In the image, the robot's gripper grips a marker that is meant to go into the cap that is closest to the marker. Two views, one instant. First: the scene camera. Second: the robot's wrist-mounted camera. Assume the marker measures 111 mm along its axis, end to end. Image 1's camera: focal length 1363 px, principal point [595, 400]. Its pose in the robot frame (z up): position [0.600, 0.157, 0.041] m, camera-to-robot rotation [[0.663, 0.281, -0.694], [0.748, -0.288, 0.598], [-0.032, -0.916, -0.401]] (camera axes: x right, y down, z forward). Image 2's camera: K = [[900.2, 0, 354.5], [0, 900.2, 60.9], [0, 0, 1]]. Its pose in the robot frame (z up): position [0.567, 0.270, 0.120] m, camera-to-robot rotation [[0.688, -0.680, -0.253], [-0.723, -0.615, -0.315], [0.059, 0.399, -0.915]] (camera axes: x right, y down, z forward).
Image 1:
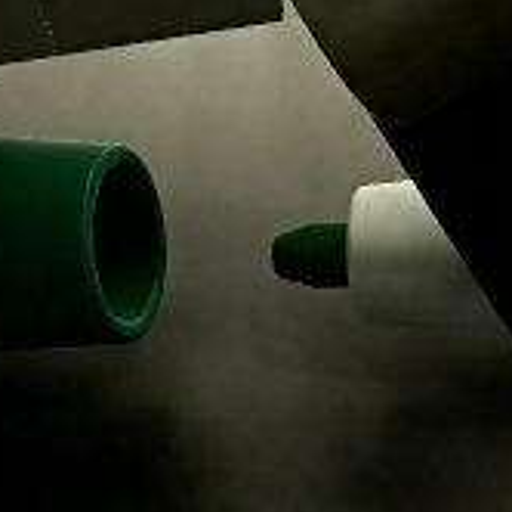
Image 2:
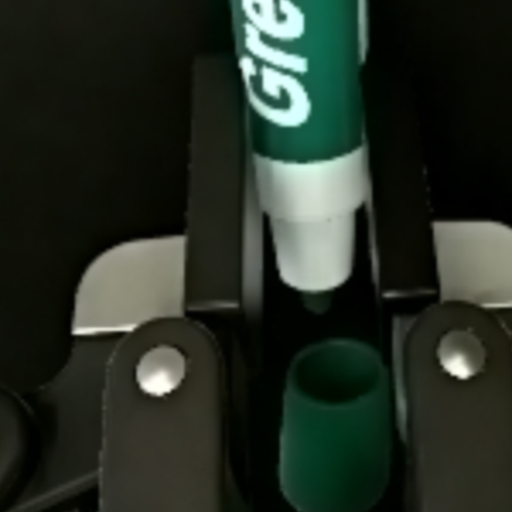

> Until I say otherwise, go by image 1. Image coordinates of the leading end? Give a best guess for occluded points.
[275, 256]

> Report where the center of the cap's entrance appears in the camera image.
[129, 243]

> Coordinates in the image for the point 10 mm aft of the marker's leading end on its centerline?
[397, 254]

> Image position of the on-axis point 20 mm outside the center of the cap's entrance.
[376, 240]

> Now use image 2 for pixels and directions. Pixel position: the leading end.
[318, 307]

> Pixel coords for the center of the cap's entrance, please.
[338, 371]

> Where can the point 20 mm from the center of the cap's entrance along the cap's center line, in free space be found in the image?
[334, 265]

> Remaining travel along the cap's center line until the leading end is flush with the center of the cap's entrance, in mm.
10.9 mm

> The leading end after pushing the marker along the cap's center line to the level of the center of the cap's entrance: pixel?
[321, 362]

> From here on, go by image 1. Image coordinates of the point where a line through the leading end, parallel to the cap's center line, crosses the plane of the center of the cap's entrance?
[145, 257]

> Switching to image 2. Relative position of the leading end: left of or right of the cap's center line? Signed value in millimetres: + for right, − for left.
-2.7

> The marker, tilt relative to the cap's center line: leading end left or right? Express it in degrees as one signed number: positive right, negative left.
1

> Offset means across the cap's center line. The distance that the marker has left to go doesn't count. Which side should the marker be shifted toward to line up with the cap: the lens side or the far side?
the lens side

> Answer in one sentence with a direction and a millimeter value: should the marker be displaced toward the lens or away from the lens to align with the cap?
It should be displaced 2.0 mm toward the lens.

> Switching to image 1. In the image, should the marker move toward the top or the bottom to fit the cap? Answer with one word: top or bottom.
top

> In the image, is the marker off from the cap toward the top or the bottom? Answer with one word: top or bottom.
bottom
